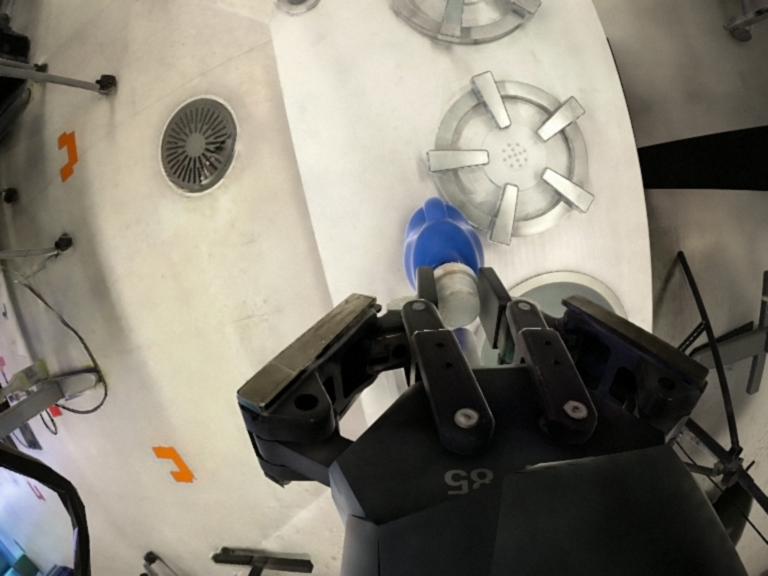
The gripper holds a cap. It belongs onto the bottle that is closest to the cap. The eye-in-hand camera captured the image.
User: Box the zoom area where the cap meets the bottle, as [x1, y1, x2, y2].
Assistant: [400, 240, 500, 340]
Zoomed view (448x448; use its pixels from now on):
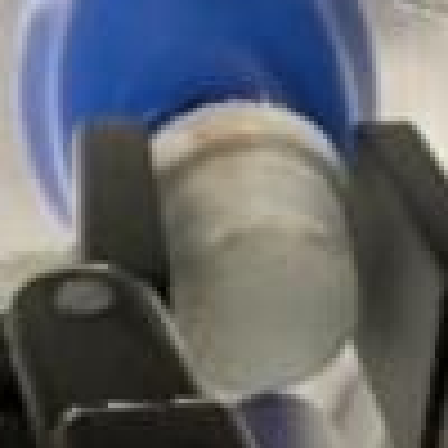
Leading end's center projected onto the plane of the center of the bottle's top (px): [222, 166]

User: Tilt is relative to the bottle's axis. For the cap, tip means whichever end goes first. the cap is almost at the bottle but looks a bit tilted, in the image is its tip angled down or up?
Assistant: its tip is angled up.

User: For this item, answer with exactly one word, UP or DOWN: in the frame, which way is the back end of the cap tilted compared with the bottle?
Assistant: DOWN
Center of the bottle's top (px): [218, 163]
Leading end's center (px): [234, 203]
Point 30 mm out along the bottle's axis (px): [236, 225]

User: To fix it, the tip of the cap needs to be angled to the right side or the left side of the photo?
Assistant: It needs to be angled to the right side.

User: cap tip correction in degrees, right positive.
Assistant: 4
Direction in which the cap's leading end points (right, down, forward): [0.04, -0.45, 0.89]
